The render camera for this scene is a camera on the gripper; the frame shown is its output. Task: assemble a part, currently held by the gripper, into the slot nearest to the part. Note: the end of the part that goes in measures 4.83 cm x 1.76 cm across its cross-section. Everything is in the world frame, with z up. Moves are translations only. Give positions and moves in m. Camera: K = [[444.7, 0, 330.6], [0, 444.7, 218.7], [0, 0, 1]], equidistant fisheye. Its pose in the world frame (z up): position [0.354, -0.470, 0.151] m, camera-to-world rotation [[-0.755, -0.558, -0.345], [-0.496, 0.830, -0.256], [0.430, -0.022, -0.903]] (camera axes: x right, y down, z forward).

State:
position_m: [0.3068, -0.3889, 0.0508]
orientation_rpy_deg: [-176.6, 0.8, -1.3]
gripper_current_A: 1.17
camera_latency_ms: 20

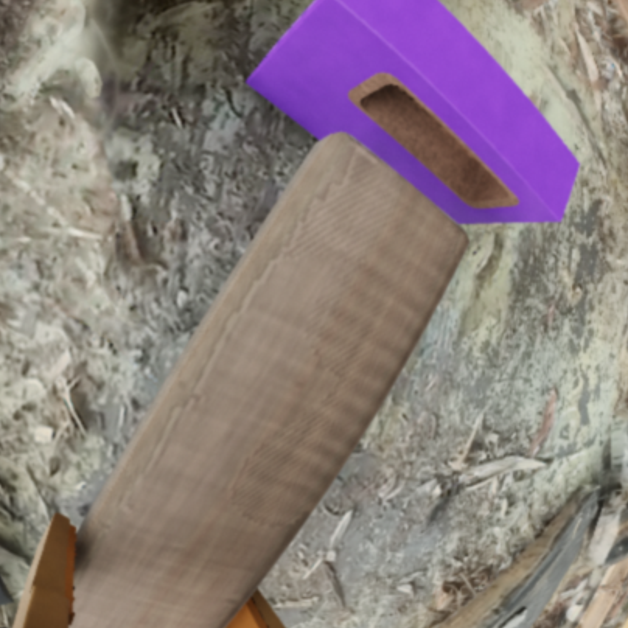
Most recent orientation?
[-176.6, 0.8, -1.3]
